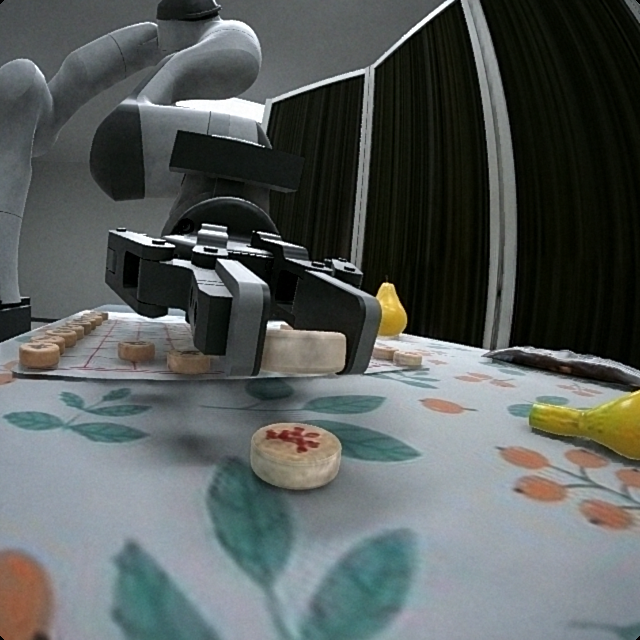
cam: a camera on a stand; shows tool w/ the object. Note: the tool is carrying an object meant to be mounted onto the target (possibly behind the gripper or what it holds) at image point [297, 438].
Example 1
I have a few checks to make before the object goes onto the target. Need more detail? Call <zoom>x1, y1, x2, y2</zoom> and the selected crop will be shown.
<zoom>150, 300, 390, 540</zoom>
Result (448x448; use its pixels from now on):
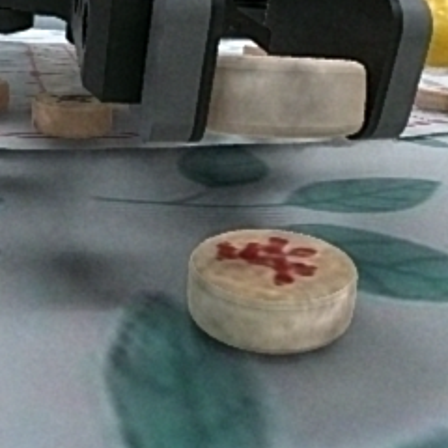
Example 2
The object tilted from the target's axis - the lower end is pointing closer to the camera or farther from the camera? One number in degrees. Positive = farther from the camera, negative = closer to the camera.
-7
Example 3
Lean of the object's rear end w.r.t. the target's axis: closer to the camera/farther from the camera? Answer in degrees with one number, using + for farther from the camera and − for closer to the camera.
7
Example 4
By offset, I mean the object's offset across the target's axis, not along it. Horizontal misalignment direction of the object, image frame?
left
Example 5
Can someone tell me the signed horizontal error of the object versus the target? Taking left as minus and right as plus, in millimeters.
-2.0 mm
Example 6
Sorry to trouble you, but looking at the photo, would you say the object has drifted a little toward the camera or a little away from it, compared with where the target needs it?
toward
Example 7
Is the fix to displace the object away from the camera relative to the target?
Yes
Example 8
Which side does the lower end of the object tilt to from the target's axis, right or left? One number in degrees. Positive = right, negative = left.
3
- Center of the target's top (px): [274, 258]
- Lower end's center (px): [271, 128]
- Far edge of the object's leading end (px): [273, 120]
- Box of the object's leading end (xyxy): [180, 119, 362, 140]
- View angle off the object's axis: 84°
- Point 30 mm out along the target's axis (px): [293, 55]
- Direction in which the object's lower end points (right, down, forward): [-0.05, 1.00, -0.06]
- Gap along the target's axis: 20.0 mm
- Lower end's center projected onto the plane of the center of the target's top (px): [260, 260]
